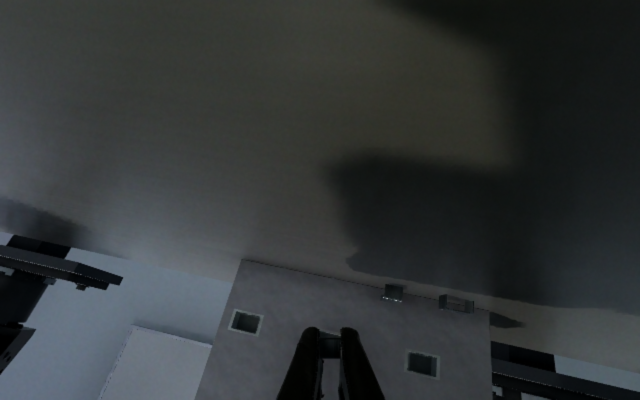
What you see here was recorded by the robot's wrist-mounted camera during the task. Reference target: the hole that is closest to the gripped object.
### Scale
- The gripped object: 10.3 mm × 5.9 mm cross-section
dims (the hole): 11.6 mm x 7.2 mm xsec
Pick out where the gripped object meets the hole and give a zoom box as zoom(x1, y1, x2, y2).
zoom(290, 300, 390, 400)
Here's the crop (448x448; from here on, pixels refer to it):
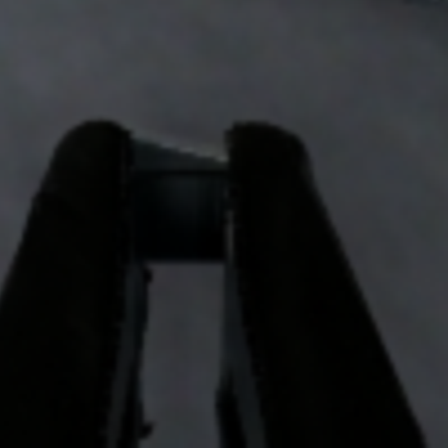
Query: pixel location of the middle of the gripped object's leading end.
(177, 210)
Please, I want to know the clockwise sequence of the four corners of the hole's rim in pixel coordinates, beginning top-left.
(131, 135), (248, 163), (235, 245), (115, 216)
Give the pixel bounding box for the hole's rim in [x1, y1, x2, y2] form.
[115, 135, 248, 245]
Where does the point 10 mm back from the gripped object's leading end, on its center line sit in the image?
(179, 222)
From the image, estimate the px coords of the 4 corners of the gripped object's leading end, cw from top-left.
(110, 168), (243, 168), (245, 254), (110, 254)
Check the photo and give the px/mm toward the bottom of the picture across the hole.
11.6
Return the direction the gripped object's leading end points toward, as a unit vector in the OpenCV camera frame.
[0.02, 0.38, 0.93]
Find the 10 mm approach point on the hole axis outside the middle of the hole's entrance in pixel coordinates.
(181, 188)
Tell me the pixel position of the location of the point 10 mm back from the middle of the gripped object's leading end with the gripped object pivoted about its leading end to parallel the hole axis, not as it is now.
(176, 210)
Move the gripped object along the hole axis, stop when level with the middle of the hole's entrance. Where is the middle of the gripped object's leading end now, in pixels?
(179, 210)
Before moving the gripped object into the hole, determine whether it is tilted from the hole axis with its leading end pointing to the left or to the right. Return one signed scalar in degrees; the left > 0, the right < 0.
1
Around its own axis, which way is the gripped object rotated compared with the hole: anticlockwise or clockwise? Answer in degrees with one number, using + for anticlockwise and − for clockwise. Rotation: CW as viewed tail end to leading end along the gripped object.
12
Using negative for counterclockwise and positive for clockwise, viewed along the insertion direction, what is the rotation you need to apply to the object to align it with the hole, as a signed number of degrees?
+12°
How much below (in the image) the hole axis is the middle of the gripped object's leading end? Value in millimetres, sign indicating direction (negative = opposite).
2
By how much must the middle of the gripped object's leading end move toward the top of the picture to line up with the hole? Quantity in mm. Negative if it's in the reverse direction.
2
